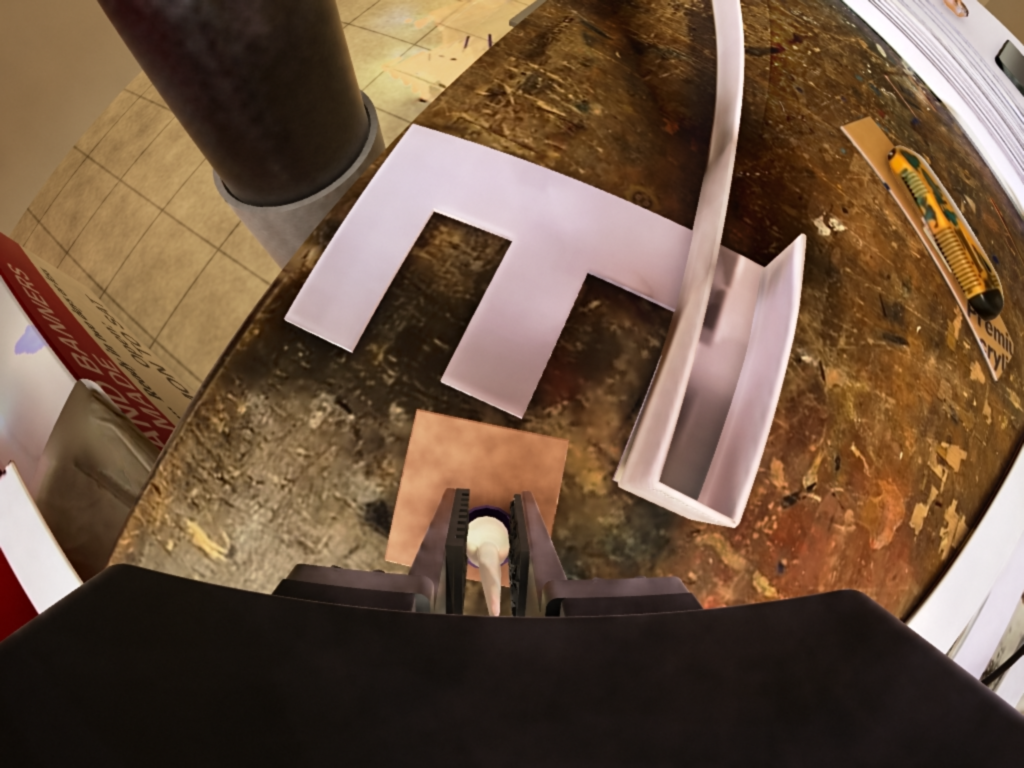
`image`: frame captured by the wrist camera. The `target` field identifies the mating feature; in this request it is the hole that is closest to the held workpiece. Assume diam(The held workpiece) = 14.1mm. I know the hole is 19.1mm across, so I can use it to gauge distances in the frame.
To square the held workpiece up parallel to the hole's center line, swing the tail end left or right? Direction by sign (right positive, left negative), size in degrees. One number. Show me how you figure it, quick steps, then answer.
Leading end at (486, 538)
50 mm back along its center line: (490, 575)
If it were straight, that would be at (484, 557)
The difference has a component of 5.2 px right
At about 4.62 px/mm, that's 5.2 / 4.62 = 1.1 mm
Its tail end leans asin(1.1 / 50) = 1° that way, so its leading end points left
=> -1

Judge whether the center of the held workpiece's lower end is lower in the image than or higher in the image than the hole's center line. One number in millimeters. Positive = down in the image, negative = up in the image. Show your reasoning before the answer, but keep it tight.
Leading end at (486, 538), hole at (486, 537)
Gap along the axis ≈ 3.1 mm
Pushed straight in, it lands at (486, 537)
Its miss has a component of 0.1 px down in the image
Scale that way ≈ 3.06 px/mm
Offset = 0.1 / 3.06 = 0.0 mm
=> 0.0

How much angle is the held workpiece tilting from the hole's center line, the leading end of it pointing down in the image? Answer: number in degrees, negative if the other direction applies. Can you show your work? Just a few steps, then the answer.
Leading end at (486, 538)
50 mm back along its center line: (490, 575)
If it were straight, that would be at (484, 557)
The difference has a component of 18.1 px down in the image
At about 4.47 px/mm, that's 18.1 / 4.47 = 4.0 mm
Its tail end leans asin(4.0 / 50) = 5° that way, so its leading end points up in the image
=> -5

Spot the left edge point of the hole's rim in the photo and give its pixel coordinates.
(456, 537)

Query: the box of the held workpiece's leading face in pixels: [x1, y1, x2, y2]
[463, 516, 508, 560]

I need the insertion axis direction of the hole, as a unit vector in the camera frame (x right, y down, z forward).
[-0.05, 0.22, 0.97]

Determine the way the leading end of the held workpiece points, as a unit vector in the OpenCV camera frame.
[-0.07, 0.14, 0.99]

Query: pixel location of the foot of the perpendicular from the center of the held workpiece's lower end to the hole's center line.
(486, 538)
